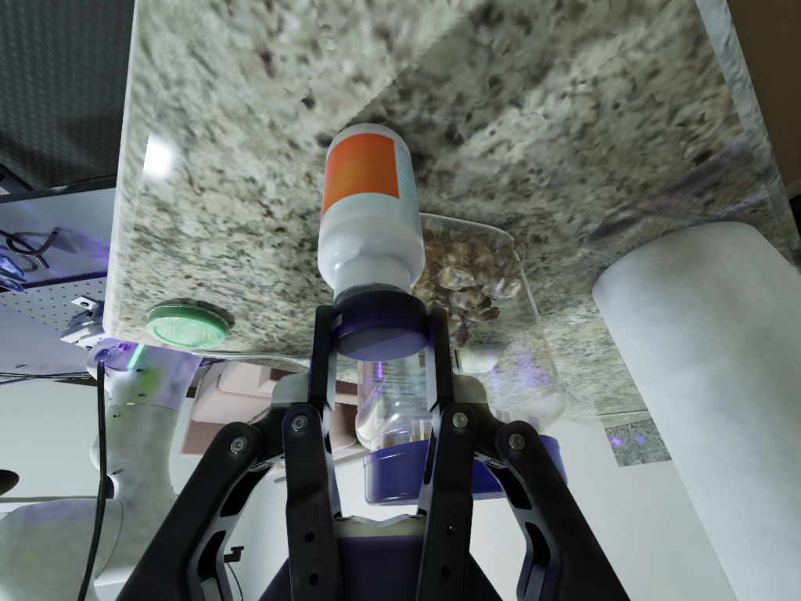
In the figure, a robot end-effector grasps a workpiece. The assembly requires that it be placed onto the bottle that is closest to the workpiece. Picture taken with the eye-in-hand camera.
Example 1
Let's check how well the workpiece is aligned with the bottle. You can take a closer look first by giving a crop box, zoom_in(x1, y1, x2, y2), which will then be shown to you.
zoom_in(310, 240, 460, 390)
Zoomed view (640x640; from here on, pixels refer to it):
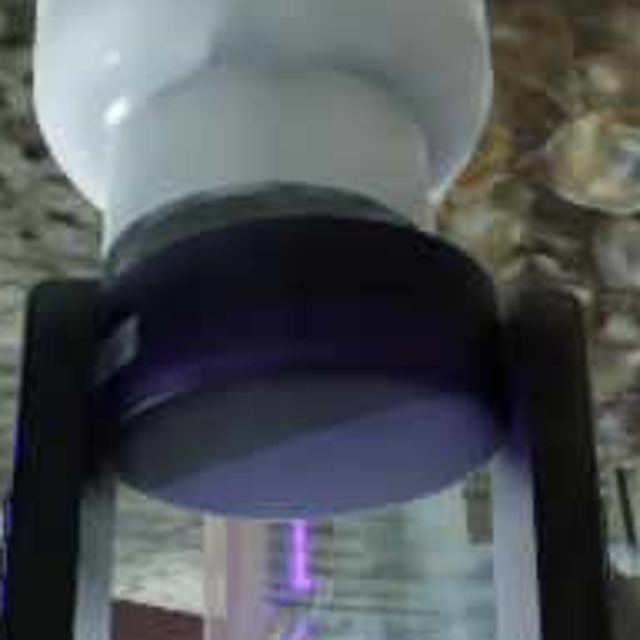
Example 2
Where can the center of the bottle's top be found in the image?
(271,282)
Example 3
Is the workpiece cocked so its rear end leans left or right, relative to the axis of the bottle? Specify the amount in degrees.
1° right
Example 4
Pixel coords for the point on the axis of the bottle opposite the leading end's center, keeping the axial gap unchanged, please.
(271,317)
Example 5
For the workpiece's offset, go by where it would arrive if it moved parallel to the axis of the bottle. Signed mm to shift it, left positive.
2.8 mm
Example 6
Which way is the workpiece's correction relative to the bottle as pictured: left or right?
Left
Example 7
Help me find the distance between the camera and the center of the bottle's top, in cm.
14.4 cm
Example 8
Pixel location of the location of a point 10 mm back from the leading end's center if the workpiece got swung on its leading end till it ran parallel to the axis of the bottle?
(303,405)
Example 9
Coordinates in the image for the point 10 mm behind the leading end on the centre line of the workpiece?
(304,407)
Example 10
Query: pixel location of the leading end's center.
(299,316)
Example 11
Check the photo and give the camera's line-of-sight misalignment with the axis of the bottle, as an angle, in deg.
58
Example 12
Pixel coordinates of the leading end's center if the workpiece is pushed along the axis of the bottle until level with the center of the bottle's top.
(298,280)
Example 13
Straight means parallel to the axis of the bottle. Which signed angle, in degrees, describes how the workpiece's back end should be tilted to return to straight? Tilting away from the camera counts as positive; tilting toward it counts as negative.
-3°
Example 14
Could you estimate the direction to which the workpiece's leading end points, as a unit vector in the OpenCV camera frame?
[-0.07, -0.87, 0.50]
